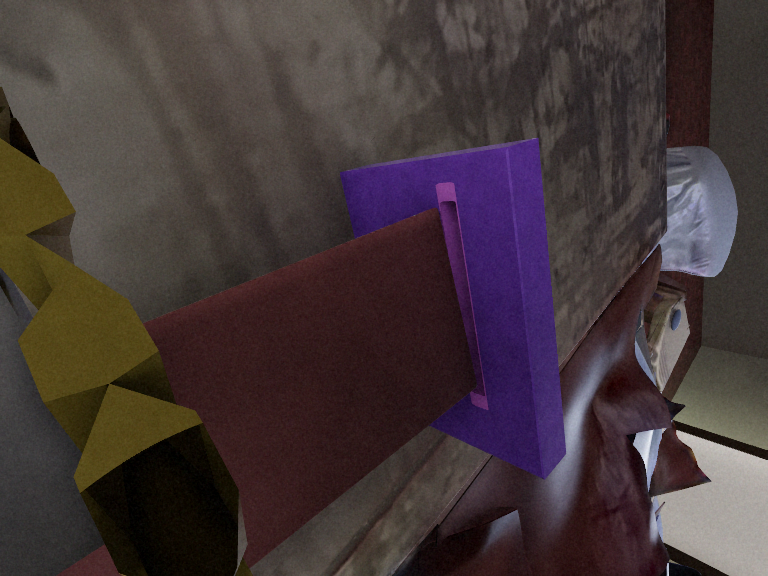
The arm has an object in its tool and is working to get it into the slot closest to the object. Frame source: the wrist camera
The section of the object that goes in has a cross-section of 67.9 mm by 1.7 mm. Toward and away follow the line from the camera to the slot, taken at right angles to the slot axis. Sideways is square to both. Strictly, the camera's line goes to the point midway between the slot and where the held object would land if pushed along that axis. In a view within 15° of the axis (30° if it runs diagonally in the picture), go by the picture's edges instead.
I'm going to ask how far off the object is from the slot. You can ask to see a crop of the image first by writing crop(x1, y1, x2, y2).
crop(270, 20, 640, 390)
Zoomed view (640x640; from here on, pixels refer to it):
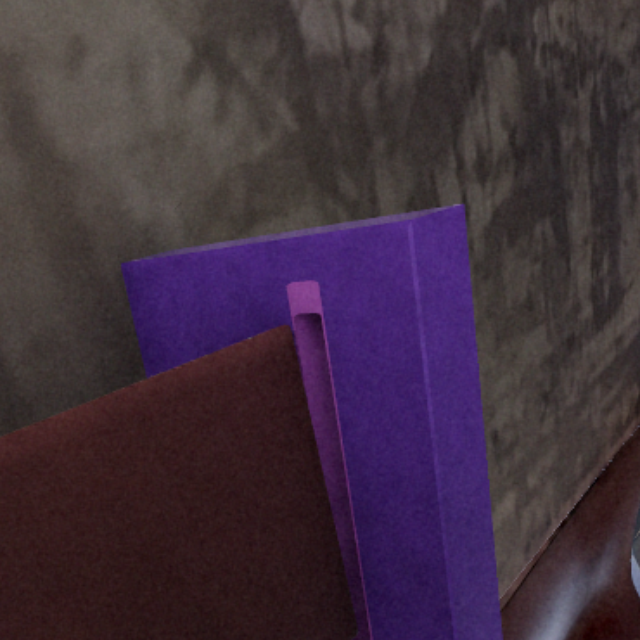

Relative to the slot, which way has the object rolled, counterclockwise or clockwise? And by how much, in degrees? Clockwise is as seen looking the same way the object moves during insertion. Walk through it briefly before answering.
Across its leading end, its midline runs from (292, 324) to (356, 631)
Matched to the slot, that would run from (297, 324) to (351, 629)
So it's rolled about 2° counterclockwise
Answer: 2° counterclockwise

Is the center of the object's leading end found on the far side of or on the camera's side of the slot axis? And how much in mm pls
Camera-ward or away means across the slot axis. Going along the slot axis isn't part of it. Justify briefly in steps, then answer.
Leading end at (326, 488), slot at (335, 492)
Gap along the axis ≈ 1.3 mm
Pushed straight in, it lands at (330, 485)
Its miss has a component of 0.1 px away from the camera
Scale that way ≈ 3.48 px/mm
Offset = 0.1 / 3.48 = 0.0 mm
Answer: 0.0 mm

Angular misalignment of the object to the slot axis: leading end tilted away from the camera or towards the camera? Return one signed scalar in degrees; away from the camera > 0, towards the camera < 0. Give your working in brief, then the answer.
Leading end at (326, 488)
50 mm back along its center line: (127, 607)
If it were straight, that would be at (133, 605)
The difference has a component of 5.7 px away from the camera
At about 2.79 px/mm, that's 5.7 / 2.79 = 2.0 mm
Its rear end leans asin(2.0 / 50) = 2° that way, so its leading end points towards the camera
Answer: -2

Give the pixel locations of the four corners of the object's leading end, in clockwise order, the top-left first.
(288, 325), (295, 324), (359, 632), (353, 630)

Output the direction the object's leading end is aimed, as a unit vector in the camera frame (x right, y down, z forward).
[0.74, -0.37, 0.55]
